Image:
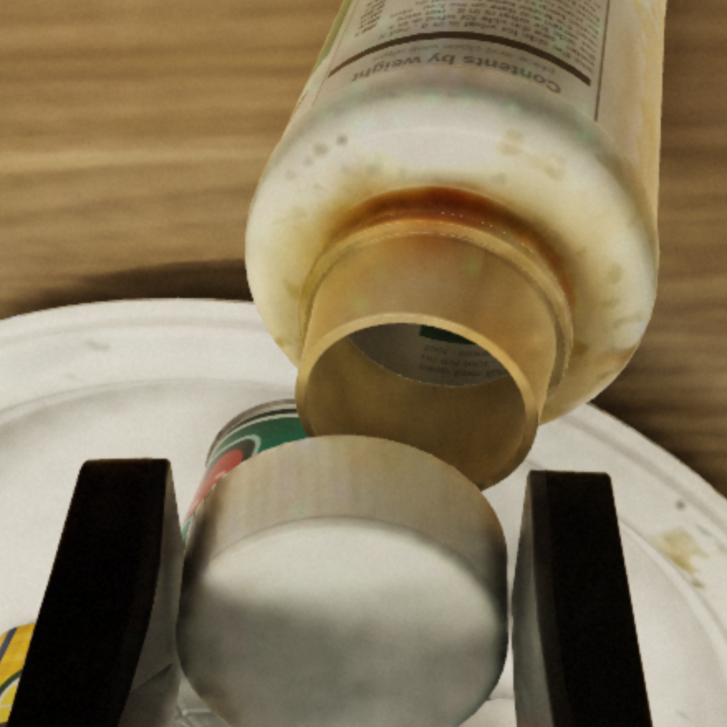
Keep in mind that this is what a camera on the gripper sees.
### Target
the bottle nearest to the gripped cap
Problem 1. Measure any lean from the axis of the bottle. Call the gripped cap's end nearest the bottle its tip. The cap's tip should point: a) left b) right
b
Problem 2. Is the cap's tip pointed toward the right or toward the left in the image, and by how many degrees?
Toward the left, 8°
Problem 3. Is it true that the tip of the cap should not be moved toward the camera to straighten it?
No
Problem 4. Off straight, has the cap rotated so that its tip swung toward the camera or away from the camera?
Away from the camera
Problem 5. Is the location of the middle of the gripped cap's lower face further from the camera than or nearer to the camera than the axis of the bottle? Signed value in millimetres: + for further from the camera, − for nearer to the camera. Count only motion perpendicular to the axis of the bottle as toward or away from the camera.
7.7
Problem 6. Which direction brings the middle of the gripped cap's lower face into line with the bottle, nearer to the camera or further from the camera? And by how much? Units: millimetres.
7.7 mm nearer
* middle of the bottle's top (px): (414, 412)
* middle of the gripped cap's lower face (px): (346, 559)
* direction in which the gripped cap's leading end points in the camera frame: [0.00, -0.54, 0.84]
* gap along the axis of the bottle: 12.2 mm
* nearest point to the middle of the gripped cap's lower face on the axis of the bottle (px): (391, 506)
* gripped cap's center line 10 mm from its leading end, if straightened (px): (323, 648)
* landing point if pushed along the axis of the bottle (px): (371, 464)
